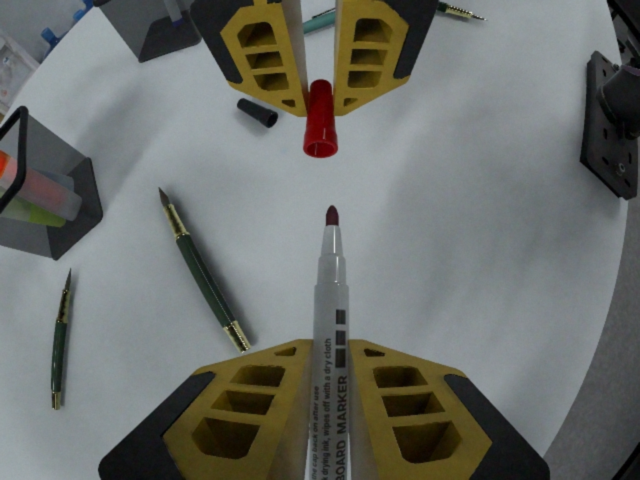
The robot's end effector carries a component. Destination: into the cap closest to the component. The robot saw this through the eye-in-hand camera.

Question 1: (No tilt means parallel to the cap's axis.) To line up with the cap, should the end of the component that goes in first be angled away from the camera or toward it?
toward
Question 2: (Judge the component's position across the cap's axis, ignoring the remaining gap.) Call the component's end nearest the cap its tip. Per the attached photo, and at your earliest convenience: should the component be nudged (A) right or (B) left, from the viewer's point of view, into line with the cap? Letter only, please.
B
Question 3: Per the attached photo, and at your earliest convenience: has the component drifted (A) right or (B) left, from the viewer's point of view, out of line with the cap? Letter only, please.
A
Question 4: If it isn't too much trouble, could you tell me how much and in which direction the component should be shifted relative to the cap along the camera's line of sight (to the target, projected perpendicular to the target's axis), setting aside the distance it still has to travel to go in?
2 mm away from the camera
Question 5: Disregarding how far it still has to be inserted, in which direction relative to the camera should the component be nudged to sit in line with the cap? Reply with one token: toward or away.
away
